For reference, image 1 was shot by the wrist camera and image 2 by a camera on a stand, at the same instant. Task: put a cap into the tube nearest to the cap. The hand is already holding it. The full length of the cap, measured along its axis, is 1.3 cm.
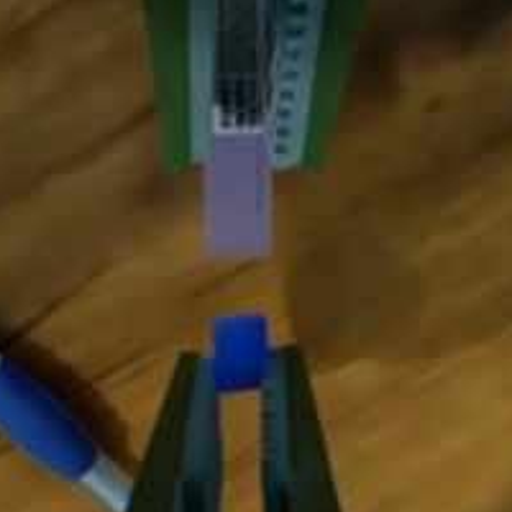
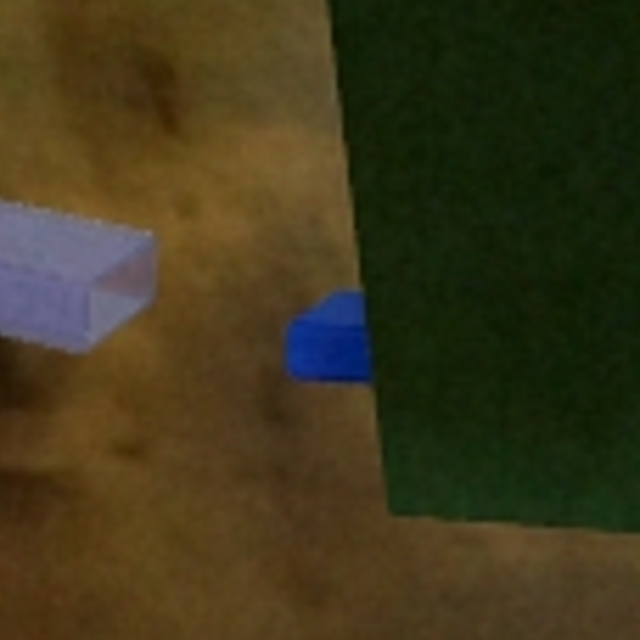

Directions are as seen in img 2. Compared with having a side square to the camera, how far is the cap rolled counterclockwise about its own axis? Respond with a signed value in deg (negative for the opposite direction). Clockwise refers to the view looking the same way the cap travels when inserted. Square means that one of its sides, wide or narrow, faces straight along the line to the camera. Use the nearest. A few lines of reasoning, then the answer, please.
Across its leading end, its midline runs from [311, 305] to [312, 362]
Square to the camera, that would run from [313, 304] to [310, 363]
So it's rolled about 15° counterclockwise
Answer: 15

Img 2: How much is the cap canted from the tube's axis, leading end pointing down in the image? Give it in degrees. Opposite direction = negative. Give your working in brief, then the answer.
Leading end at [311, 333]
10 mm back along its center line: [475, 343]
If it were straight, that would be at [472, 370]
The difference has a component of 26.6 px up in the image
At about 17.25 px/mm, that's 26.6 / 17.25 = 1.5 mm
Its rear end leans asin(1.5 / 10) = 9° that way, so its leading end points down in the image
Answer: 9

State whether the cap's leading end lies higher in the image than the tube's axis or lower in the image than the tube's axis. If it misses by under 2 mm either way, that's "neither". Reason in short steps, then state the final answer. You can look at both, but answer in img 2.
Leading end at [311, 333], tube at [121, 293]
Gap along the axis ≈ 12.5 mm
Pushed straight in, it lands at [122, 290]
Its miss has a component of 3.1 px up in the image
Scale that way ≈ 16.33 px/mm
Offset = 3.1 / 16.33 = 0.2 mm
Answer: neither

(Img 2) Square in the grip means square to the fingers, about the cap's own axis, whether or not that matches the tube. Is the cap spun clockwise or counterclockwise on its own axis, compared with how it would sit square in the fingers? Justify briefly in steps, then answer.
Across its leading end, its midline runs from [311, 305] to [312, 362]
Square in the fingers, that would run from [309, 306] to [314, 360]
So it's rolled about 10° clockwise
Answer: Clockwise
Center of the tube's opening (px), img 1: [237, 252]
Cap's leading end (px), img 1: [238, 318]
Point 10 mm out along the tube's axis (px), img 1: [237, 305]
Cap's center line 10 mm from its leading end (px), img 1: [241, 372]
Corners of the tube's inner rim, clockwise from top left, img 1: [208, 249], [264, 247], [266, 256], [209, 258]
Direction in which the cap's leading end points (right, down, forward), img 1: [-0.02, -0.95, -0.31]
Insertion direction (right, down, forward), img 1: [0.04, -0.90, -0.44]
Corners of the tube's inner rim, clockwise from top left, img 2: [89, 288], [155, 242], [151, 298], [85, 346]
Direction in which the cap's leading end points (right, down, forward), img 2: [-0.89, -0.06, 0.44]
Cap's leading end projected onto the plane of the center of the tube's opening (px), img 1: [238, 253]

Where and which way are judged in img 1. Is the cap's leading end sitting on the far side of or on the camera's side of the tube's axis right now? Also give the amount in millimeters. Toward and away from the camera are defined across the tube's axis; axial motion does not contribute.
Camera's side, 0.1 mm
